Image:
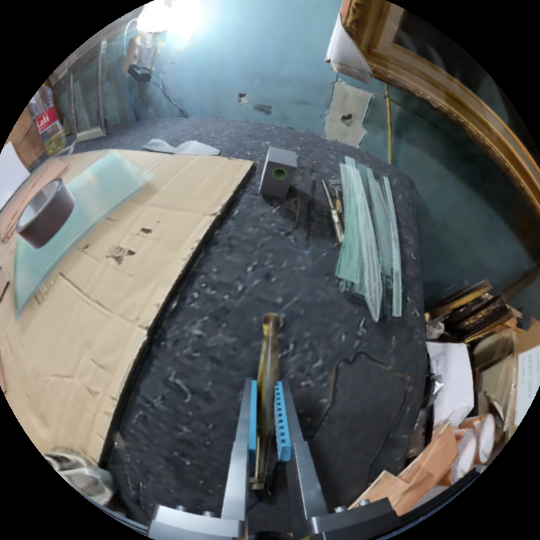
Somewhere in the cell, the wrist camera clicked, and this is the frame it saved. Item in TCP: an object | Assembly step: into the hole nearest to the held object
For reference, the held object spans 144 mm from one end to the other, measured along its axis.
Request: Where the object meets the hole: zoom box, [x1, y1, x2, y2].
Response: [90, 80, 420, 410]
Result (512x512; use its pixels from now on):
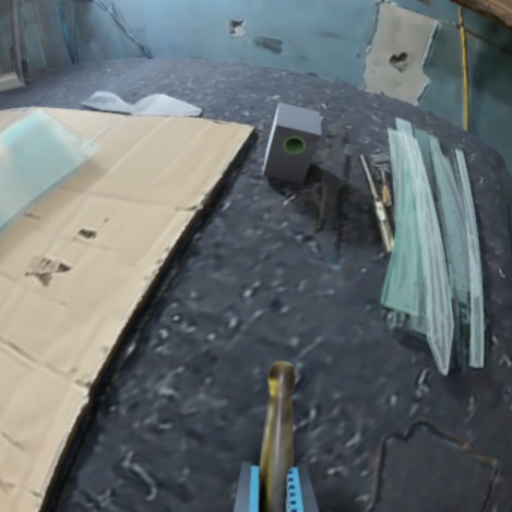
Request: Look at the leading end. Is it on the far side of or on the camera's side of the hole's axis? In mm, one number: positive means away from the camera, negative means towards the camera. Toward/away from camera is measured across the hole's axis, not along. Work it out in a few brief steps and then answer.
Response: Leading end at (283, 361), hole at (294, 145)
Gap along the axis ≈ 145.5 mm
Pushed straight in, it lands at (293, 144)
Its miss has a component of 0.8 px towards the camera
Scale that way ≈ 1.21 px/mm
Offset = 0.8 / 1.21 = 0.7 mm
Answer: -0.7
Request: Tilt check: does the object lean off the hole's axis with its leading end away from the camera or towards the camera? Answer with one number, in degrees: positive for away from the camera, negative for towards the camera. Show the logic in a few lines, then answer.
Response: If it were straight, the object would be seen about 72° from end-on
It's seen about 84° from end-on
Its rear end leans 84 - 72 = 12° away from the camera, so its leading end points towards the camera
Answer: -12
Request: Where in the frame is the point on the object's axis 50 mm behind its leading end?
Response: (273, 485)
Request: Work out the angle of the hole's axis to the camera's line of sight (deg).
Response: 33 deg
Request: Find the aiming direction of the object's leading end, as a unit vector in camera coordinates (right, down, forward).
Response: [0.07, -0.95, 0.30]
